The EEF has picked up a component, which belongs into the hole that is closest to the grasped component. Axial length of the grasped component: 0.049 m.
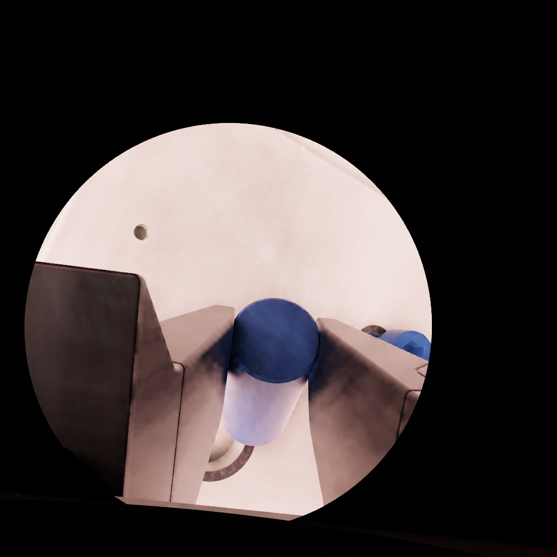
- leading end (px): (254, 413)
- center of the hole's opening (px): (214, 436)
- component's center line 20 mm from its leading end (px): (262, 388)
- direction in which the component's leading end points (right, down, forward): [-0.11, 0.45, 0.89]
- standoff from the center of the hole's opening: 6.6 mm
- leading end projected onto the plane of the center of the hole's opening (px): (245, 408)
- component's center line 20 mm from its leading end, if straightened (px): (287, 430)
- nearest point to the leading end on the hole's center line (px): (222, 442)
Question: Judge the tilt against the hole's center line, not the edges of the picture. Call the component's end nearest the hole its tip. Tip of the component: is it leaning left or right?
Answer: Right.
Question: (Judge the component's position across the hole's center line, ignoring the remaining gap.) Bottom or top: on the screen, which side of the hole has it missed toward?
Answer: top
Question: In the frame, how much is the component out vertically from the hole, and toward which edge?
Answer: 6.3 mm, toward the top edge
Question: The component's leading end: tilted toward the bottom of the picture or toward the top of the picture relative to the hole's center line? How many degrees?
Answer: 26° down
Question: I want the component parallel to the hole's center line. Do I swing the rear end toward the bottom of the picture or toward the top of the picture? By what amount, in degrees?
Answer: 26° down
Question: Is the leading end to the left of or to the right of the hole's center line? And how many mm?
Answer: 8.1 mm right
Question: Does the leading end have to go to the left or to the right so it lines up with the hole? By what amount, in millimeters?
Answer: 8.1 mm left
